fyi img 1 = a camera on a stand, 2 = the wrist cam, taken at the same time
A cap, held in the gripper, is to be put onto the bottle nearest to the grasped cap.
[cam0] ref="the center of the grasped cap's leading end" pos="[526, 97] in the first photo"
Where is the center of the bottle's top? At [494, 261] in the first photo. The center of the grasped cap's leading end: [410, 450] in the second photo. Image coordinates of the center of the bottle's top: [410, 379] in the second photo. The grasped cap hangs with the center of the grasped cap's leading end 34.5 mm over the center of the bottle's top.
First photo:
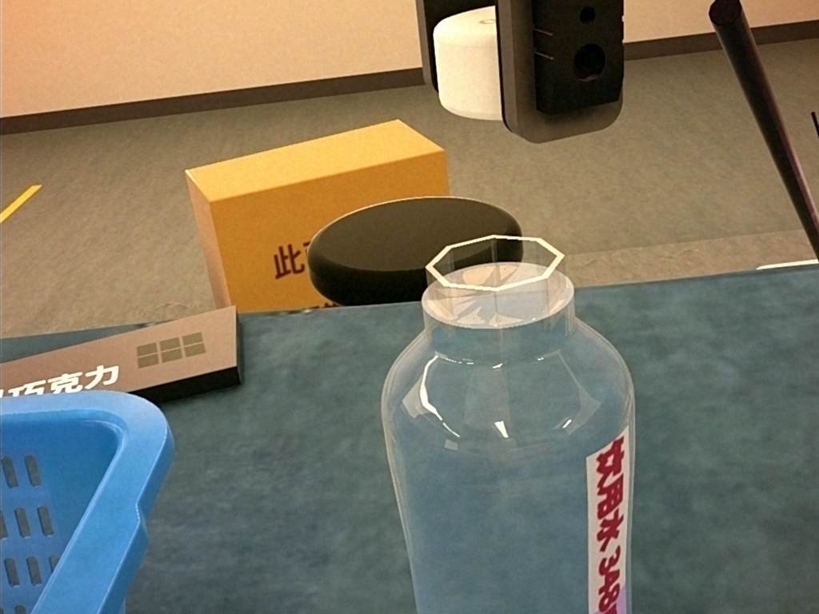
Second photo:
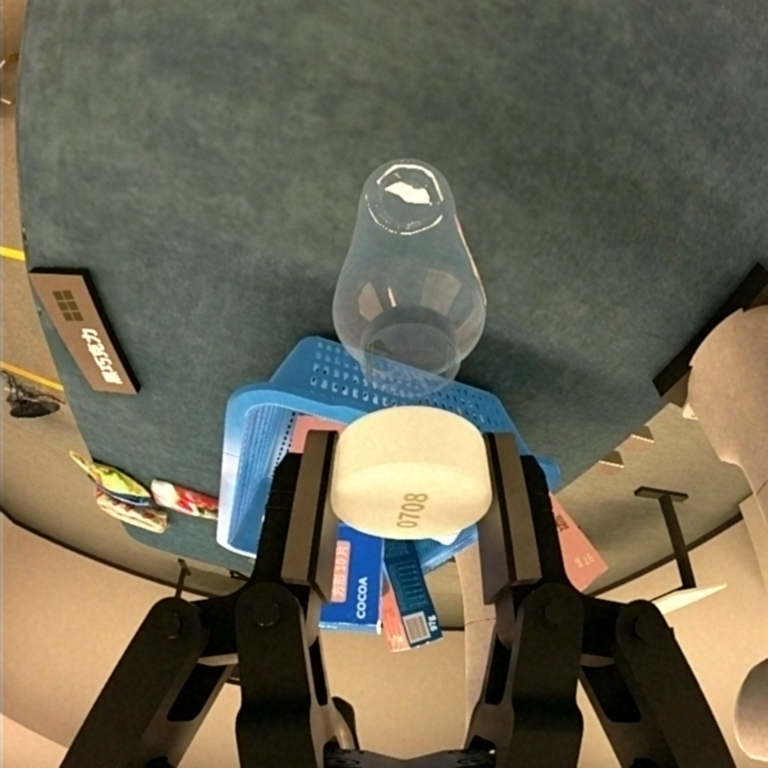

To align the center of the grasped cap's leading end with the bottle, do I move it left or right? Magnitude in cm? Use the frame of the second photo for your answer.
0.0 cm
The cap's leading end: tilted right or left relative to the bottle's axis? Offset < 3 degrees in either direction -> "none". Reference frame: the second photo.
none
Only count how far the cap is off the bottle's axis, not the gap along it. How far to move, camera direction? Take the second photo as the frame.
10 mm away from the camera.
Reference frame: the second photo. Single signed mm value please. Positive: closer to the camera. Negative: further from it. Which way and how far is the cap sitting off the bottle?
10
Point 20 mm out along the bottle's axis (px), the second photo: [410, 429]
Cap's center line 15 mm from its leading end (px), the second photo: [411, 506]
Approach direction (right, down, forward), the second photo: [0.04, -0.72, 0.69]
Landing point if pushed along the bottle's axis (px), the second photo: [409, 355]
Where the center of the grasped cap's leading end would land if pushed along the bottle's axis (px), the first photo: [535, 249]
